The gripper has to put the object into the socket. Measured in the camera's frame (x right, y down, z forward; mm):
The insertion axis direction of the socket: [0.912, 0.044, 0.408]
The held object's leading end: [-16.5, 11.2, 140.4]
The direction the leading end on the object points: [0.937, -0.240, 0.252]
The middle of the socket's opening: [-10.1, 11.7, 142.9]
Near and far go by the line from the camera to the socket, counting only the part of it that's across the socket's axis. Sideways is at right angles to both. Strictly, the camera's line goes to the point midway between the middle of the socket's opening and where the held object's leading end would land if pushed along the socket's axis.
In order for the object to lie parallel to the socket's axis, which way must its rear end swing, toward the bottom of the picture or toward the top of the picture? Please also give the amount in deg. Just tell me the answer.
up, 16 degrees
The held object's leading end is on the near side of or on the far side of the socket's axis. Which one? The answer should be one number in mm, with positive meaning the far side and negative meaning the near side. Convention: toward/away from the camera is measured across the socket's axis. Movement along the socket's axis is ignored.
+0.3
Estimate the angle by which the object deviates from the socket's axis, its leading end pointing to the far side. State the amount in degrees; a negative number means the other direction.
-10
